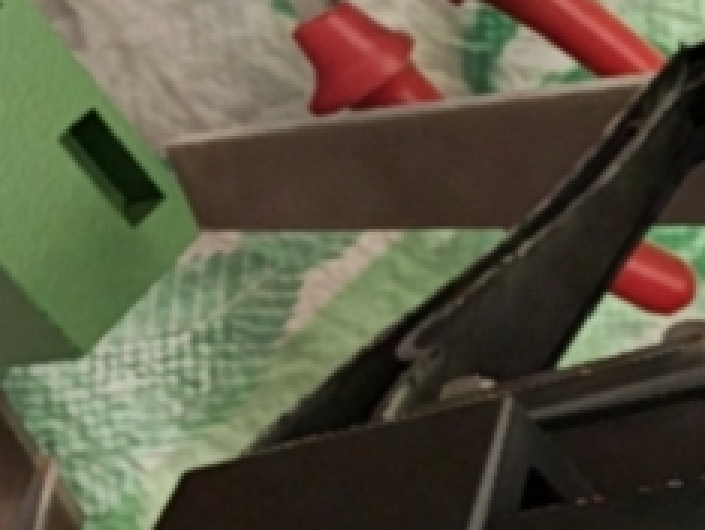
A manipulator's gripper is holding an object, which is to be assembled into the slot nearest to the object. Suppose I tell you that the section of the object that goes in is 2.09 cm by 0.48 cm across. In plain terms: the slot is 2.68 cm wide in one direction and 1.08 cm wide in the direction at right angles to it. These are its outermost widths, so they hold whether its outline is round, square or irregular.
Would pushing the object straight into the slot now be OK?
Not yet. Tilt the object's back end 4.1 degrees up in the image and 5.8 degrees farther from the camera, pivoting on its leading end. Roll it 14.8 degrees counterclockwise, as seen from its back end. Move the object 7.1 mm up in the image. Then push it straight in.
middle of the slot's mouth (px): x=113, y=168
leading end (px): x=189, y=184
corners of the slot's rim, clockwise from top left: x=56, y=137, x=93, y=106, x=166, y=197, x=133, y=230
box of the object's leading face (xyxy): [160, 135, 217, 234]
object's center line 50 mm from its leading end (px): x=342, y=172
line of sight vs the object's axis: 30.7 degrees
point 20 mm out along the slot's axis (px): x=171, y=154
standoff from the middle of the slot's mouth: 24.6 mm
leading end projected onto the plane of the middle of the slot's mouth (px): x=117, y=200
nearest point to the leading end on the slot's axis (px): x=185, y=151
